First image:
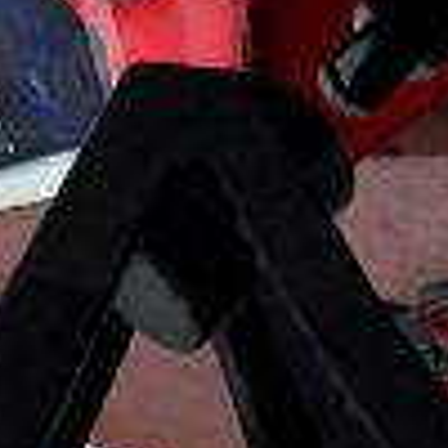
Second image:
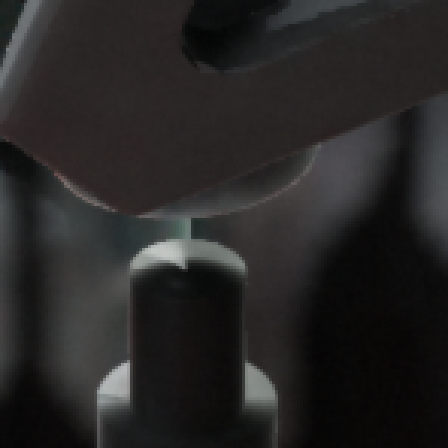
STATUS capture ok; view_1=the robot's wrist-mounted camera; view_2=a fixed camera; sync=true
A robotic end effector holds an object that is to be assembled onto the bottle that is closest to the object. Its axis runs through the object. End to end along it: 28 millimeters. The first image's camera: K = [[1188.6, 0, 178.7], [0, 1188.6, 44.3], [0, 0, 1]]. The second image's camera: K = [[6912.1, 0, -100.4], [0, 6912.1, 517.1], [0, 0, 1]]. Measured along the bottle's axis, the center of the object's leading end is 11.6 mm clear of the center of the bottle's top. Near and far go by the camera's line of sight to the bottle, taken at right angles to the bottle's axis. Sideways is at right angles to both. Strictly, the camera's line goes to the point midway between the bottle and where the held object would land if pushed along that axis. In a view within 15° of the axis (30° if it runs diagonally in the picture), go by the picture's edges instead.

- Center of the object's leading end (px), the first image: [291, 143]
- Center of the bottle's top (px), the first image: [346, 90]
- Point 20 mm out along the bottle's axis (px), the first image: [252, 185]
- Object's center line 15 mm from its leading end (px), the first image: [211, 213]
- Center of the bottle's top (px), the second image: [187, 271]
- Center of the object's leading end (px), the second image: [184, 147]
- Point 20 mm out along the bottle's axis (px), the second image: [188, 49]
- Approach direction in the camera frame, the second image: [0.02, 0.81, 0.59]
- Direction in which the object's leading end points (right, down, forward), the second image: [0.08, 0.81, 0.58]
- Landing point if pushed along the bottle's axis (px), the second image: [184, 274]
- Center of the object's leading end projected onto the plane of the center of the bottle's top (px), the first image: [343, 89]
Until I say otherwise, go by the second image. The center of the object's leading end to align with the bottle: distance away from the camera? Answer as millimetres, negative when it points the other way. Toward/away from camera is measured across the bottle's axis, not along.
0
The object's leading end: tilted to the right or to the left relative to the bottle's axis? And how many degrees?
Right, 3°
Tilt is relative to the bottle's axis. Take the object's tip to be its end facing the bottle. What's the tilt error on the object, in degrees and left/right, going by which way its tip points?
3° right
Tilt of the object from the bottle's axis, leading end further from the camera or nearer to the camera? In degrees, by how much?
0°
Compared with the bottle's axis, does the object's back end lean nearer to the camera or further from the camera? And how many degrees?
0°
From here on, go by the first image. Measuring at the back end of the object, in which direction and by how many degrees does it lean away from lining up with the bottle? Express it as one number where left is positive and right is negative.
+3°
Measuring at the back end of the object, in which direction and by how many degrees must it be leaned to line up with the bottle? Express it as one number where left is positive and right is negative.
-3°
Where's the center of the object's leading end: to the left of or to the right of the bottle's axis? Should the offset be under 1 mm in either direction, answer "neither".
neither
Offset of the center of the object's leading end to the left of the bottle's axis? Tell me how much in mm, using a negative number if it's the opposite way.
0
